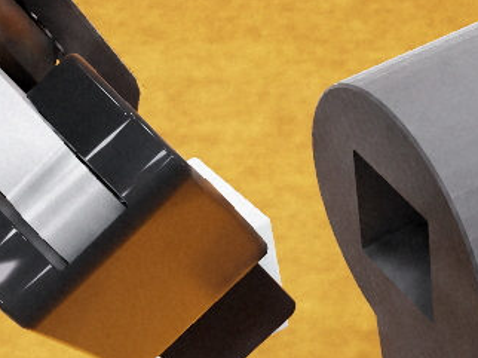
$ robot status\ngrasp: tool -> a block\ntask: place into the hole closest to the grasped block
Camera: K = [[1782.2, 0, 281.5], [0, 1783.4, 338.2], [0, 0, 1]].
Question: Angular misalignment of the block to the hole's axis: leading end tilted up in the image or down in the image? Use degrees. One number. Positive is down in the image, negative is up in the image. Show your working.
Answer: Leading end at (242, 240)
10 mm back along its center line: (194, 265)
If it were straight, that would be at (192, 263)
The difference has a component of 3.1 px down in the image
At about 5.77 px/mm, that's 3.1 / 5.77 = 0.5 mm
Its back end leans asin(0.5 / 10) = 3° that way, so its leading end points up in the image
So: -3

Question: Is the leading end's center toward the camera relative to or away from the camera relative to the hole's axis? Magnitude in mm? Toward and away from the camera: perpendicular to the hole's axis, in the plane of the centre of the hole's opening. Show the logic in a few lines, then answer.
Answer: Leading end at (242, 240), hole at (393, 236)
Gap along the axis ≈ 27.0 mm
Pushed straight in, it lands at (373, 181)
Its miss has a component of 4.5 px toward the camera
Scale that way ≈ 2.05 px/mm
Offset = 4.5 / 2.05 = 2.2 mm
So: toward, 2.2 mm

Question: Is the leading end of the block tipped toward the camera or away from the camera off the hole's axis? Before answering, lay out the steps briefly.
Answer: If it were straight, the block would be seen about 73° from end-on
It's seen about 70° from end-on
Its back end leans 73 - 70 = 3° toward the camera, so its leading end points away from the camera
So: away

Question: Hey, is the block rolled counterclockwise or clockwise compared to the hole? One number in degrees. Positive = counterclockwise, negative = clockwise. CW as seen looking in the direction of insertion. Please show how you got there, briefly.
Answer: Across its leading end, its midline runs from (232, 186) to (252, 292)
Matched to the hole, that would run from (234, 187) to (250, 290)
So it's rolled about 3° counterclockwise
So: 3

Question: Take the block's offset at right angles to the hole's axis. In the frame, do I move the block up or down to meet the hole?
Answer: down
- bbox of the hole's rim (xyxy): [352, 147, 433, 324]
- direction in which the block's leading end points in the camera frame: [0.82, -0.46, 0.34]
